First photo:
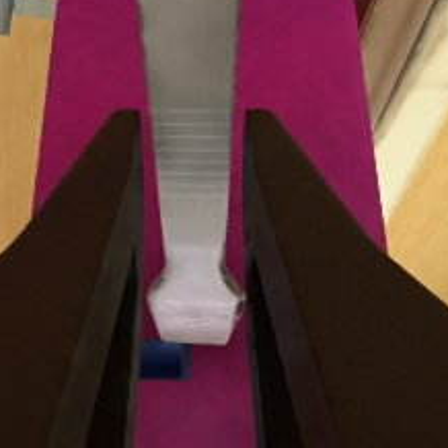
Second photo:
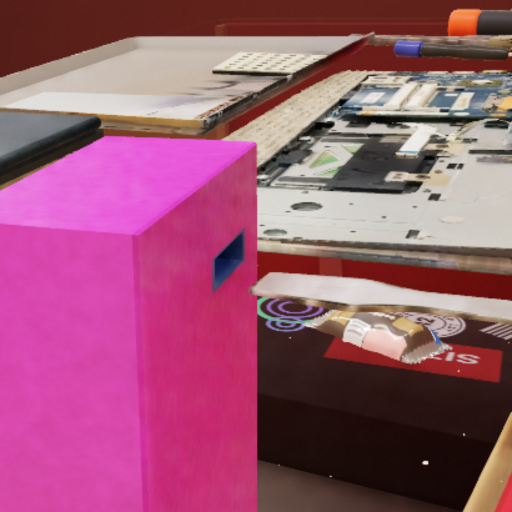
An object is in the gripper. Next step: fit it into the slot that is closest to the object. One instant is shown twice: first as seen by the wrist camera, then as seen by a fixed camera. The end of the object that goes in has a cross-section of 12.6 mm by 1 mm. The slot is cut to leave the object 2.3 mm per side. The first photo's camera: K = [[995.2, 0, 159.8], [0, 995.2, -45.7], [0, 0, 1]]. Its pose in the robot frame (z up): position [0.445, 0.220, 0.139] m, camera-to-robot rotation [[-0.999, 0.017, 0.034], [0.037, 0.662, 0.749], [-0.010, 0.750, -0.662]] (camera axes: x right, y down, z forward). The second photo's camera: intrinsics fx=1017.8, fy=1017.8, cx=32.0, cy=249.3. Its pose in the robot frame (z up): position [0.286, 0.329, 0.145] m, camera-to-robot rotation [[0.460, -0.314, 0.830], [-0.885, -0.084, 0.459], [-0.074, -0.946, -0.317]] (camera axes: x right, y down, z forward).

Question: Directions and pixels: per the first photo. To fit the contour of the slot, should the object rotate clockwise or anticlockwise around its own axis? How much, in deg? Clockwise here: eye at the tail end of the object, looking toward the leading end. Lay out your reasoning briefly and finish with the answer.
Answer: Across its leading end, its midline runs from [163, 341] to [227, 343]
Matched to the slot, that would run from [163, 341] to [227, 342]
So it's rolled about 1° clockwise
Answer: 1° anticlockwise
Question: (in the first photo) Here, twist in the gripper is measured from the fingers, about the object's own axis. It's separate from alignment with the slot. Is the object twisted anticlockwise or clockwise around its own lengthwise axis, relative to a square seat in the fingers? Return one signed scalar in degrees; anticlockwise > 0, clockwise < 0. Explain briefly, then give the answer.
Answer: Across its leading end, its midline runs from [163, 341] to [227, 343]
Square in the fingers, that would run from [163, 342] to [227, 342]
So it's rolled about 1° clockwise
Answer: -1
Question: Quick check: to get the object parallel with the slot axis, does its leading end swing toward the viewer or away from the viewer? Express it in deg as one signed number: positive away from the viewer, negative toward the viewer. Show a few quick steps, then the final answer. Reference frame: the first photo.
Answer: If it were straight, the object would be seen about 20° from end-on
It's seen about 21° from end-on
Its tail end leans 21 - 20 = 1° away from the viewer, so its leading end points toward the viewer
Answer: 1
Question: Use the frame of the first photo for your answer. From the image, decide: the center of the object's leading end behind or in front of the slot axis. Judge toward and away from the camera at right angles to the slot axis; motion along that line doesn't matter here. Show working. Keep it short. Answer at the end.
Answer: The first photo: leading end at [195, 342], slot at [128, 359]
The second photo: leading end at [255, 282], slot at [229, 259]
Let g be the gap along the axis, d the offset away from the first photo's camera, and s the offset to the right in the first photo
s ≈ 10.6 mm
In the first photo it looks 0.4 mm out along the axis: 0.34 g + 0.94 d - 0.09 s = 0.4
In the second photo it looks 4.6 mm out along the axis: 0.96 g + 0.13 d - 0.25 s = 4.6
Solving: g = 7.7 mm, d = -1.4 mm
Answer: in front
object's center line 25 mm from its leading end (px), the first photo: [193, 271]
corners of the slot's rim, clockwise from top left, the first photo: [76, 340], [182, 341], [182, 377], [73, 376]
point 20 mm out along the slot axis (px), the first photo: [120, 309]
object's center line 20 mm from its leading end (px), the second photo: [377, 296]
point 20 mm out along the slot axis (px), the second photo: [341, 269]
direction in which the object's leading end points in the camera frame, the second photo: [-0.89, -0.10, 0.45]
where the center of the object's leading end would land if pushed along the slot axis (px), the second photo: [210, 278]
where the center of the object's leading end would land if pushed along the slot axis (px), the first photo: [195, 360]
